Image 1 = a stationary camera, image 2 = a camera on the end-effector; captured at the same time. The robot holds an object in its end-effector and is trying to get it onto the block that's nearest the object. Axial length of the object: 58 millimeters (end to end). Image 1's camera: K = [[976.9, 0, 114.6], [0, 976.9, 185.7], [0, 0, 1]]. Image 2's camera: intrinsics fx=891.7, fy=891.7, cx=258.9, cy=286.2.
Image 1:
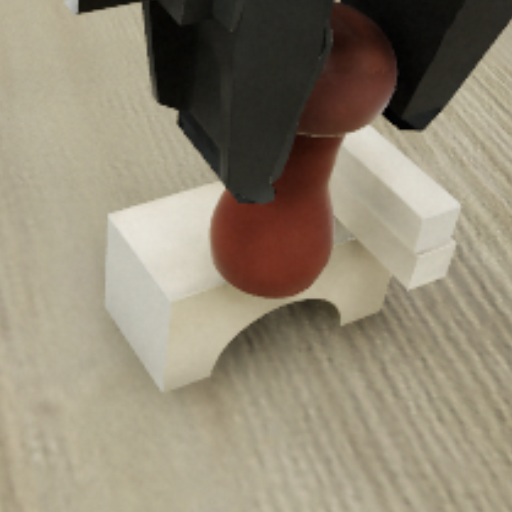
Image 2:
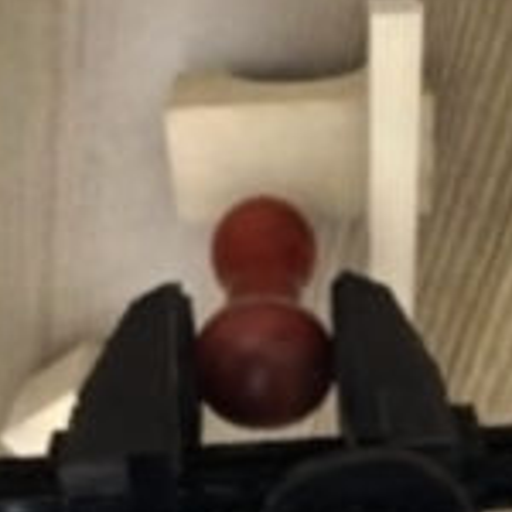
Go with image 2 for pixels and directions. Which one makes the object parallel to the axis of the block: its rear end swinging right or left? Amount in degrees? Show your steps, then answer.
Leading end at [264, 236]
50 mm back along its center line: [263, 372]
If it were straight, that would be at [258, 357]
The difference has a component of 5.9 px right
At about 5.33 px/mm, that's 5.9 / 5.33 = 1.1 mm
Its rear end leans asin(1.1 / 50) = 1° that way, so its leading end points left
Final answer: left, 1°
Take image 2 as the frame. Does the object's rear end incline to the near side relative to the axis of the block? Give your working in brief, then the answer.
Leading end at [264, 236]
50 mm back along its center line: [263, 372]
If it were straight, that would be at [258, 357]
The difference has a component of 15.2 px to the far side
At about 4.38 px/mm, that's 15.2 / 4.38 = 3.5 mm
Its rear end leans asin(3.5 / 50) = 4° that way, so its leading end points to the near side
Final answer: no
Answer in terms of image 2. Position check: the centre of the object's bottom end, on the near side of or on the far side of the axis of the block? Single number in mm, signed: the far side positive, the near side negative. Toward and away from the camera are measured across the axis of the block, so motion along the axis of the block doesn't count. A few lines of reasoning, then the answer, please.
Image 2: leading end at [264, 236], block at [266, 165]
Image 1: leading end at [264, 258], block at [228, 226]
Let g be the gap along the axis, d the offset away from image 2's camera, and s the offset to the right in image 2
s ≈ 0.1 mm
In image 2 it looks 16.6 mm out along the axis: 0.38 g + 0.93 d = 16.6
In image 1 it looks -5.5 mm out along the axis: 0.76 g - 0.56 d + 0.33 s = -5.5
Solving: g = 4.5 mm, d = 16.0 mm
Final answer: 16.0
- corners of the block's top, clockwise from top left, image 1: [106, 213], [276, 162], [352, 239], [171, 301]
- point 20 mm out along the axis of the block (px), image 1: [238, 153]
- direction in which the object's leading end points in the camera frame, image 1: [-0.07, 0.74, 0.67]
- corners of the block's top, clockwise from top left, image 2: [162, 109], [363, 97], [365, 218], [177, 228]
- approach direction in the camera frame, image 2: [0.02, -0.50, 0.87]
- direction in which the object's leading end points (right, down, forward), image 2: [0.01, -0.56, 0.83]
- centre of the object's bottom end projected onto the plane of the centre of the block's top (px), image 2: [264, 227]
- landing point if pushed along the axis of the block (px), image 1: [261, 274]
